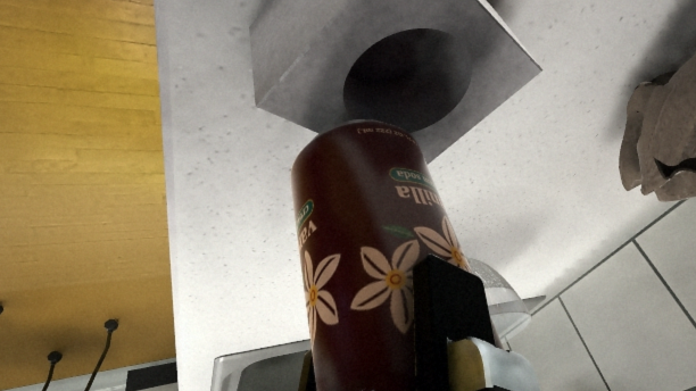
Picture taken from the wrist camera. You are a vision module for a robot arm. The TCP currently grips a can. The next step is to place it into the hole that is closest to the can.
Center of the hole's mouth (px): x=409, y=87
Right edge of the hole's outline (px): x=472, y=66
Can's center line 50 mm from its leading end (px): x=381, y=255
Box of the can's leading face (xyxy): [300, 117, 404, 189]
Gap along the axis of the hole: 1.13 cm
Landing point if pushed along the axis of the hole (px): x=349, y=138

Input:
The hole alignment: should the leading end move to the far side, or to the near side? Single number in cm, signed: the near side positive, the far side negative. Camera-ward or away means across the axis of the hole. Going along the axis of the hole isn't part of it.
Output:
1.78

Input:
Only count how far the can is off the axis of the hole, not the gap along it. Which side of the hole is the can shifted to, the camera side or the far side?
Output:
The far side, 17.8 mm.

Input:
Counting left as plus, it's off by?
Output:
33.1 mm

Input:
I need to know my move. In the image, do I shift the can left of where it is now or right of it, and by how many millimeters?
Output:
Right of it, 33.1 mm
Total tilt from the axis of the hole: 1 degree
